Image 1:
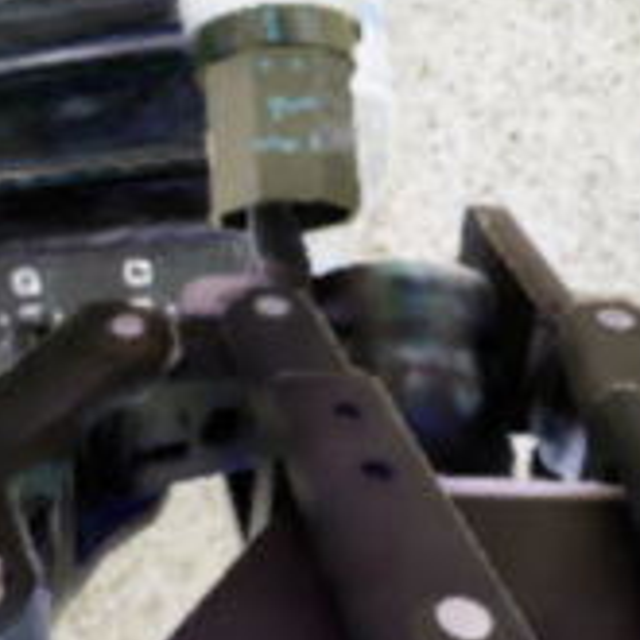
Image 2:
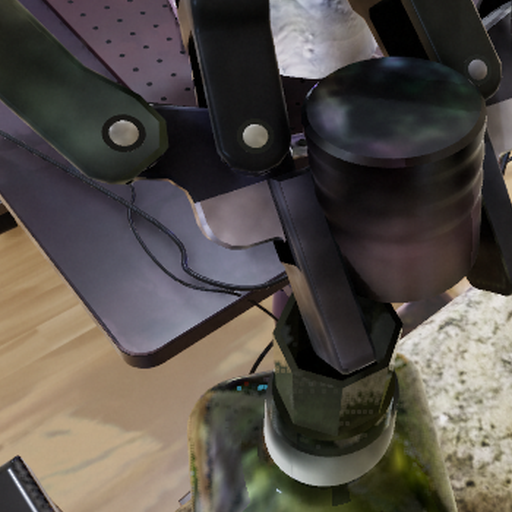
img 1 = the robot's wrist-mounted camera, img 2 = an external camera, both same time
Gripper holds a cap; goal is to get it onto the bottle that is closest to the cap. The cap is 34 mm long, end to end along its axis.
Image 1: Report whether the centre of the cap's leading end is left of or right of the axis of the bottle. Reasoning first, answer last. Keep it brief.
Leading end at (391, 298), bottle at (284, 218)
Gap along the axis ≈ 14.8 mm
Pushed straight on, it lands at (383, 206)
Its miss has a component of 99.0 px right
Scale that way ≈ 6.24 px/mm
Offset = 99.0 / 6.24 = 15.9 mm
So: Right

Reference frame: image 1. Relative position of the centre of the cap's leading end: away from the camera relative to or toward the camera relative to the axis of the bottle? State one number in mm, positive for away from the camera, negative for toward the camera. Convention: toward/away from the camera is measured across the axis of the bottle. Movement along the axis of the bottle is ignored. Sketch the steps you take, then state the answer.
Image 1: leading end at (391, 298), bottle at (284, 218)
Image 2: leading end at (402, 242), bottle at (339, 328)
Let g be the gap along the axis, d the offset away from image 1's camera, and s the offset to the right in image 1
s ≈ 15.9 mm
In image 1 it looks 13.5 mm out along the axis: 0.97 g + 0.25 d - 0.01 s = 13.5
In image 2 it looks 17.4 mm out along the axis: 0.47 g - 0.7 d + 0.54 s = 17.4
Solving: g = 14.8 mm, d = -2.7 mm
So: -2.7

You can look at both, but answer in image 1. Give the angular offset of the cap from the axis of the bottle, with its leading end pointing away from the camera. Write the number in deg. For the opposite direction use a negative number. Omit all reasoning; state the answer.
11
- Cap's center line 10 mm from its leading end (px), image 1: (395, 359)
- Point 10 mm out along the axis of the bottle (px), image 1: (288, 277)
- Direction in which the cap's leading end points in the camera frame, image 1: [0.04, -0.90, 0.43]
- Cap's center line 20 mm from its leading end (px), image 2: (398, 167)
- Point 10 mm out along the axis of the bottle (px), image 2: (341, 303)
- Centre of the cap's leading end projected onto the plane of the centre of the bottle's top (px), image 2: (394, 281)

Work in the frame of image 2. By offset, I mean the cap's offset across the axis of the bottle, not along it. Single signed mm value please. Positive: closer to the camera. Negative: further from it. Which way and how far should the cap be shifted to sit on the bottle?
12.6

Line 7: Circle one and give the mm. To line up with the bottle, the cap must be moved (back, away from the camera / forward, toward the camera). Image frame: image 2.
Forward, toward the camera, 12.6 mm
